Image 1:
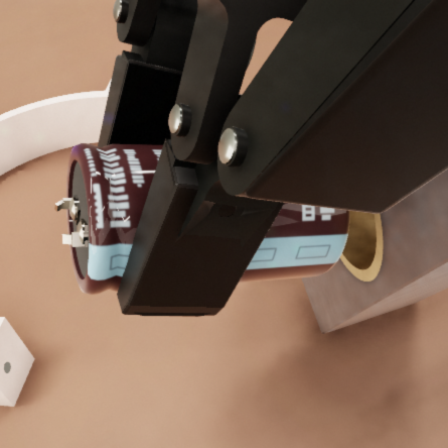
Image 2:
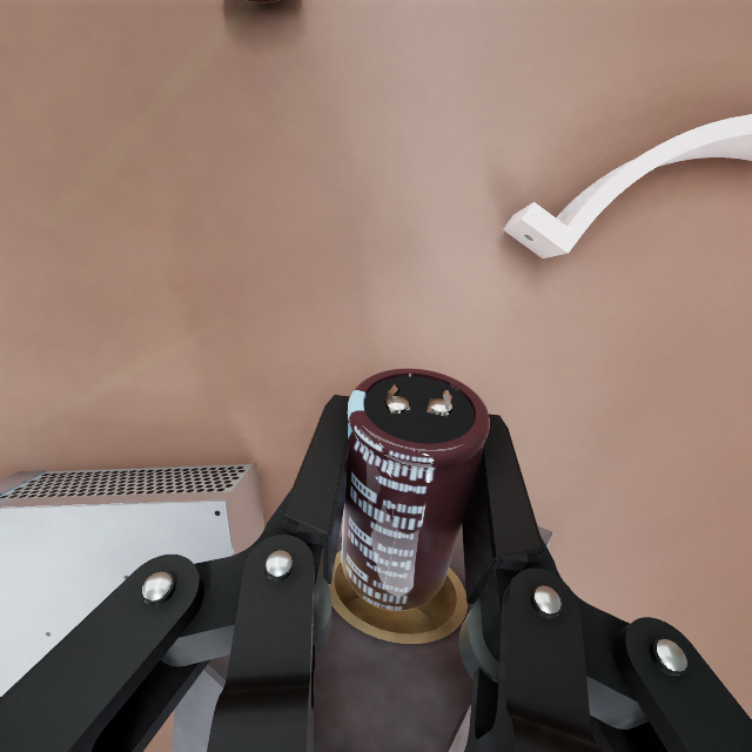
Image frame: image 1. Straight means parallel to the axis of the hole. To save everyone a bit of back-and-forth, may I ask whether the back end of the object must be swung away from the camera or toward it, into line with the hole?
Away
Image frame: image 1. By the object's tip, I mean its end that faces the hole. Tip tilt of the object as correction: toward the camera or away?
As correction, the tip should be tilted 18° toward the camera.
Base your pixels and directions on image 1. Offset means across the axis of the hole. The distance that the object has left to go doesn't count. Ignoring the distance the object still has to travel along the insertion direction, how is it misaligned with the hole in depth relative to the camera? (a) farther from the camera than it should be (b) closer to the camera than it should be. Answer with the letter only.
b
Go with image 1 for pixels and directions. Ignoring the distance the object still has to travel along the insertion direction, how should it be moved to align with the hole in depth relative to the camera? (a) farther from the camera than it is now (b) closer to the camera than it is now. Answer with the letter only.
a
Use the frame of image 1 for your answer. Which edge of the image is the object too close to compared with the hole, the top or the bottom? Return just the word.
bottom
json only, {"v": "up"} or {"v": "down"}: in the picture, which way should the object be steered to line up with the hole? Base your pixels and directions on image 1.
{"v": "up"}
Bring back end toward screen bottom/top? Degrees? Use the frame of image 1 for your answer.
Toward screen bottom, 14°
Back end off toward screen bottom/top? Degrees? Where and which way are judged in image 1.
Toward screen top, 14°
